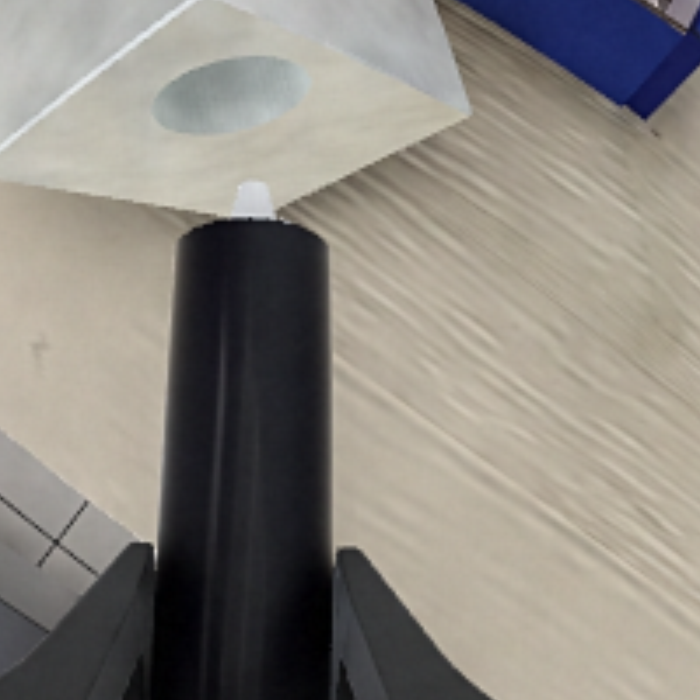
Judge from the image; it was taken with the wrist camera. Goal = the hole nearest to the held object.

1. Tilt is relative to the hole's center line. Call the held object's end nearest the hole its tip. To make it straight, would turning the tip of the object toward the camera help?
Yes
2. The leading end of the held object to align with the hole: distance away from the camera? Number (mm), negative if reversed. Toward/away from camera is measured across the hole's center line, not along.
-0.4
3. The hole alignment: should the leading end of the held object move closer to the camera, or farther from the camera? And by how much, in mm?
closer, 0.4 mm
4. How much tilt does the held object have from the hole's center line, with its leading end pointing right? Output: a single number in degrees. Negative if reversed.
+11
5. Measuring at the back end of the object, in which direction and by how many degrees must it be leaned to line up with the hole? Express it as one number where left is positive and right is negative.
-11°
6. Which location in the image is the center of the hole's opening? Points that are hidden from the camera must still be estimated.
[231, 98]
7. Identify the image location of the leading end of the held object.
[253, 187]
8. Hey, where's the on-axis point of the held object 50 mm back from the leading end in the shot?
[246, 505]
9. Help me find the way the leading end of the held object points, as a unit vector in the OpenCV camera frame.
[0.03, -0.91, 0.40]
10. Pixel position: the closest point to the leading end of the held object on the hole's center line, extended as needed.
[251, 187]
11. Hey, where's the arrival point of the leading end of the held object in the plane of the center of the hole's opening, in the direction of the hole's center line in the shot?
[233, 99]
